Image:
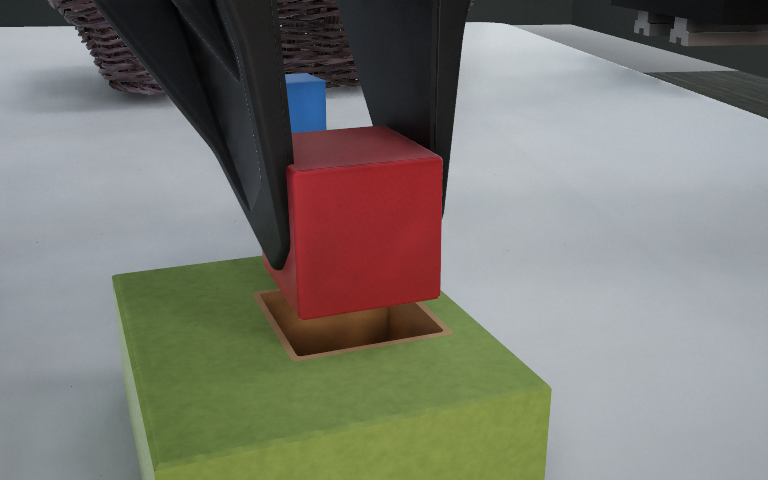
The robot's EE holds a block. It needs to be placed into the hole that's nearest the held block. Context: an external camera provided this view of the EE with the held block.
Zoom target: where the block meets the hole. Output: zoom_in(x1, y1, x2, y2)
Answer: zoom_in(100, 90, 470, 460)
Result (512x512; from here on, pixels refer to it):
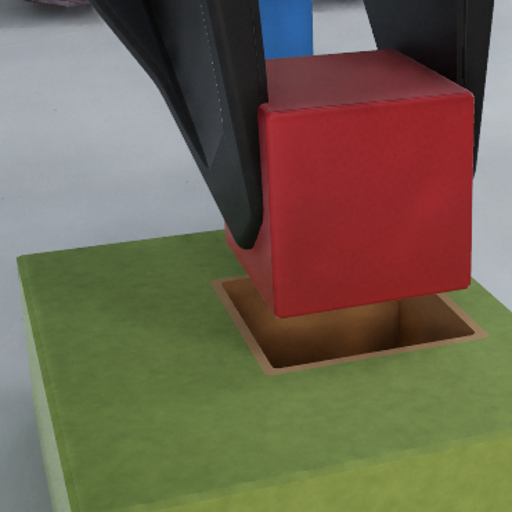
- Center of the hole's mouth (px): (342,306)
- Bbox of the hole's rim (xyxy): [219, 256, 477, 369]
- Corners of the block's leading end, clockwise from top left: (224,243), (397,220), (472,290), (275,322)
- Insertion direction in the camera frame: [0.00, 0.94, 0.34]
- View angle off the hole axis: 65°
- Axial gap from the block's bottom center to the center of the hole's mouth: 0.006 m
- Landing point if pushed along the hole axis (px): (343,305)
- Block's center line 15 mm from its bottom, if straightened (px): (341,169)
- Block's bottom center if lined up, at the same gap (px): (341,267)

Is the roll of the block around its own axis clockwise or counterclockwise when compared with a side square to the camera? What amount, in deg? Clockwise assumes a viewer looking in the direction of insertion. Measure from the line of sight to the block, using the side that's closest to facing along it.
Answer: 18° counterclockwise

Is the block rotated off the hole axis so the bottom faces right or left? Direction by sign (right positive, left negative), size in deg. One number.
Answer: 0
